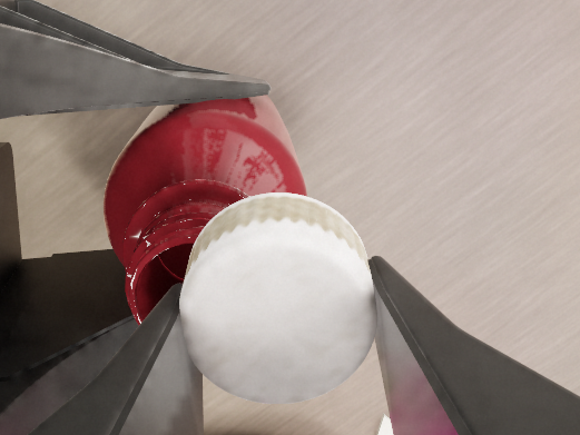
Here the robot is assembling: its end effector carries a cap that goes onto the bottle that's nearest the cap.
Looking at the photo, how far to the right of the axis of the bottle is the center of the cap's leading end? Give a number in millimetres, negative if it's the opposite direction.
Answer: 14.9
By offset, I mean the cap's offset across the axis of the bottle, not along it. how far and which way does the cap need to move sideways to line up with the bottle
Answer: 14.9 mm left
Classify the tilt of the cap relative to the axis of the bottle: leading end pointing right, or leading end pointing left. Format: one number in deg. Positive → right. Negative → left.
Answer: 3
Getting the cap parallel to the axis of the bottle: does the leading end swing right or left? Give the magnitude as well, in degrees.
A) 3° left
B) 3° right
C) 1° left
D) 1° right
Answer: A
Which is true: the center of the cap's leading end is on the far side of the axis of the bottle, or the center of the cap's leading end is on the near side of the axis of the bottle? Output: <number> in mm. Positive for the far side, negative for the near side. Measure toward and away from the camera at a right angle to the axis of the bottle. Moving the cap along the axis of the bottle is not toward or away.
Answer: -9.9
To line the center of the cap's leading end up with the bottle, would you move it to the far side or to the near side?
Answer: Far side
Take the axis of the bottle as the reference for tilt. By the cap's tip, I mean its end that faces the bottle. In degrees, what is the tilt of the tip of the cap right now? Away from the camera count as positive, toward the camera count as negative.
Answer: -4°
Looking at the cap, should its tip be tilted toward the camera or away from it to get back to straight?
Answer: away
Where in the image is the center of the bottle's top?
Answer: [194, 296]
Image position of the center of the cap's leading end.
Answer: [278, 275]
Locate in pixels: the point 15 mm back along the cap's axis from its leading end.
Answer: [278, 327]
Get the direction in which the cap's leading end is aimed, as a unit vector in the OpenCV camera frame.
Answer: [-0.03, -0.34, 0.94]
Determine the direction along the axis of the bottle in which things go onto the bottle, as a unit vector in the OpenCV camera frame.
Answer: [-0.09, -0.27, 0.96]
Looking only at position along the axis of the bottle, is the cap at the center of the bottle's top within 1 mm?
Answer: No
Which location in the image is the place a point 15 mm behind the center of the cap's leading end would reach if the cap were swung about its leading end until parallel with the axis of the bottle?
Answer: [285, 320]
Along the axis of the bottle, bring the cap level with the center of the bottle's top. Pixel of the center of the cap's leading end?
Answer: [275, 248]
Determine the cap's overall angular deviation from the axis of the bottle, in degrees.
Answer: 5°
